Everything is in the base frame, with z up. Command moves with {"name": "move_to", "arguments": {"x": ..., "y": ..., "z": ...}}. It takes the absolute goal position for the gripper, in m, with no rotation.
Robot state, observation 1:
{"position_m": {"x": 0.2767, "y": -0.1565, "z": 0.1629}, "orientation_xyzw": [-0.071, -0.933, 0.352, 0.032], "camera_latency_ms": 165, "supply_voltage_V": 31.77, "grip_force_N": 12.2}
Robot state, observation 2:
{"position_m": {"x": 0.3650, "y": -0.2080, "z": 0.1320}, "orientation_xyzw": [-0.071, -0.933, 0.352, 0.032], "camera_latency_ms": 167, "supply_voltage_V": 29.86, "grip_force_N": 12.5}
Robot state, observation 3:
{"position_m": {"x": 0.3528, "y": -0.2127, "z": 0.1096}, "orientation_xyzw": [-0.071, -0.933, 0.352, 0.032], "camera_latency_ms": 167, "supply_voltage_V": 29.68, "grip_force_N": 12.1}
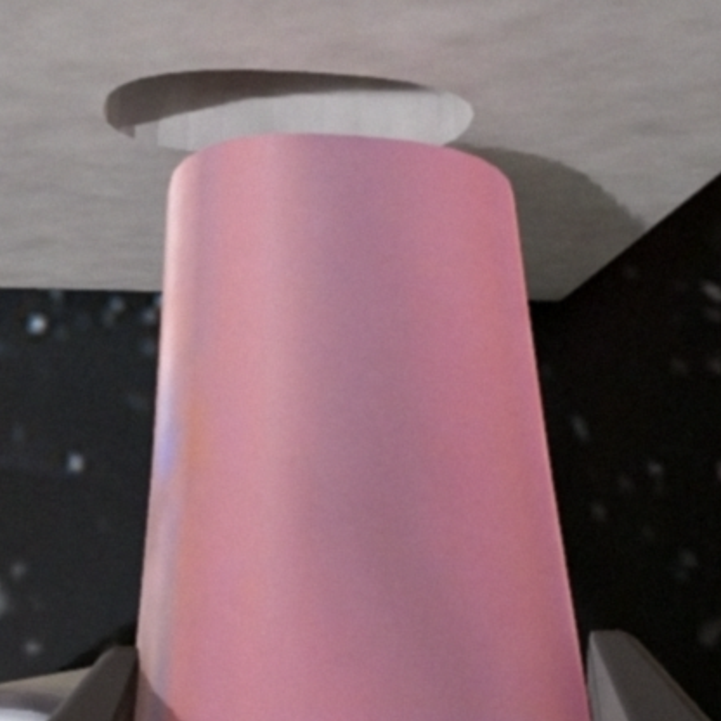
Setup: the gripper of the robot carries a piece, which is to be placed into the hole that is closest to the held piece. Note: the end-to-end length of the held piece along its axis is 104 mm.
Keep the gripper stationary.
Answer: {"name": "move_to", "arguments": {"x": 0.3528, "y": -0.2127, "z": 0.1096}}

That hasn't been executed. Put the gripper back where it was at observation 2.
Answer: {"name": "move_to", "arguments": {"x": 0.3650, "y": -0.2080, "z": 0.1320}}
